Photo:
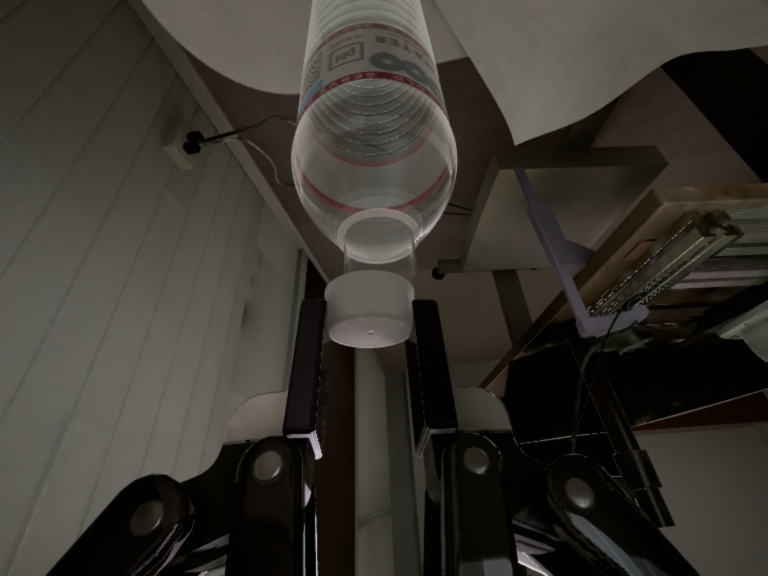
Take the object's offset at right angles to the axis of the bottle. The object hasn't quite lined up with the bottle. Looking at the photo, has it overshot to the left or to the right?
It has overshot to the left.
